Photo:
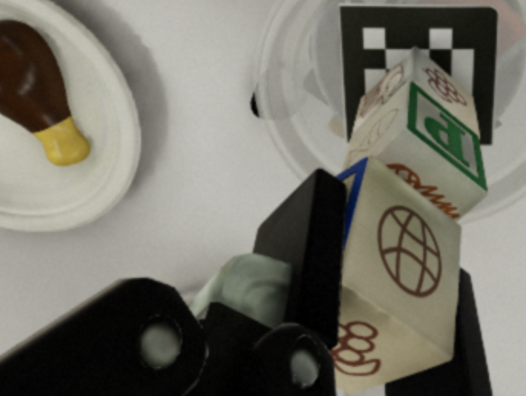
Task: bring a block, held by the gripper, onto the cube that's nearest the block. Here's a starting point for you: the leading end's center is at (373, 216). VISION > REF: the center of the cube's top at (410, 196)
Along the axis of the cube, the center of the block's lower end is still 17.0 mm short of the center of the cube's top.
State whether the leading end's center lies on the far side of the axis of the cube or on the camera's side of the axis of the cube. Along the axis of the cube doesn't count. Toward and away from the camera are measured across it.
camera's side
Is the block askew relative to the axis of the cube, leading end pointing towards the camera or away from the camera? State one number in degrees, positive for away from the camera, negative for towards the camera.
-14
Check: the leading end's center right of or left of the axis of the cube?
left
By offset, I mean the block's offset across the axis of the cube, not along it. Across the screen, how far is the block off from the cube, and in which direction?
8.8 mm to the left
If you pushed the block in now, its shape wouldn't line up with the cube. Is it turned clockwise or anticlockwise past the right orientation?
It's turned clockwise past it.
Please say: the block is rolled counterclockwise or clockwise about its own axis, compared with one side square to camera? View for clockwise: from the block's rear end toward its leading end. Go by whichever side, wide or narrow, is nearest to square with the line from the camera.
clockwise
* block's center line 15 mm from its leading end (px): (360, 275)
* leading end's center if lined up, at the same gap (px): (408, 241)
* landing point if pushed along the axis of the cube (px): (379, 173)
